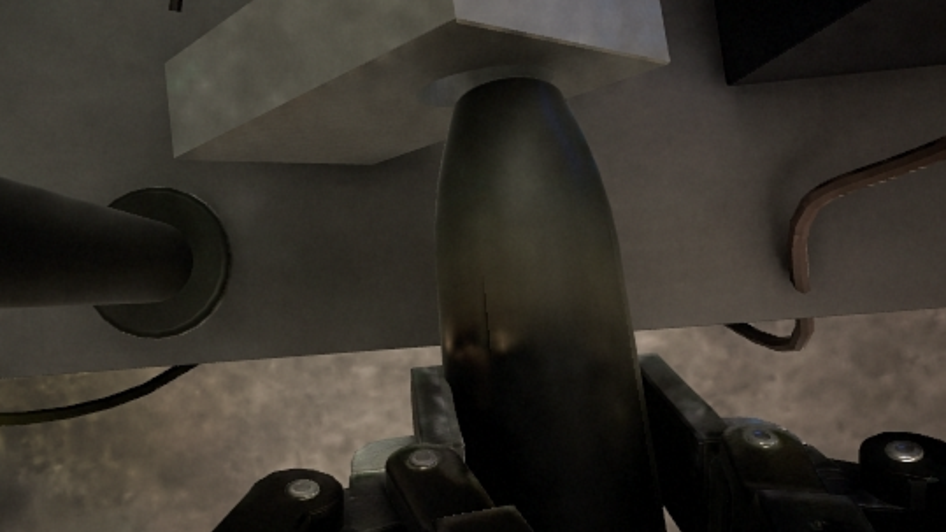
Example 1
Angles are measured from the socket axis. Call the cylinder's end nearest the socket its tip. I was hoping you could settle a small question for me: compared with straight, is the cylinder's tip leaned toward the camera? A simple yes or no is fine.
No
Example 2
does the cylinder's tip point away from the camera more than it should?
yes
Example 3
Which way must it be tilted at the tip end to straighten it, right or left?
left
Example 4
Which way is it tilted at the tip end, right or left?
right
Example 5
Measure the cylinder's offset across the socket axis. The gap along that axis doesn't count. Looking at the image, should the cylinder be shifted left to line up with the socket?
Yes
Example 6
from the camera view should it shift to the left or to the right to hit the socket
to the left
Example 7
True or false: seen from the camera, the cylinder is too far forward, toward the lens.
True
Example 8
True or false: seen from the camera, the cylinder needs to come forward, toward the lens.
False
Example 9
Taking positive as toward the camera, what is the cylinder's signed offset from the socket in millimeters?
+9.7 mm
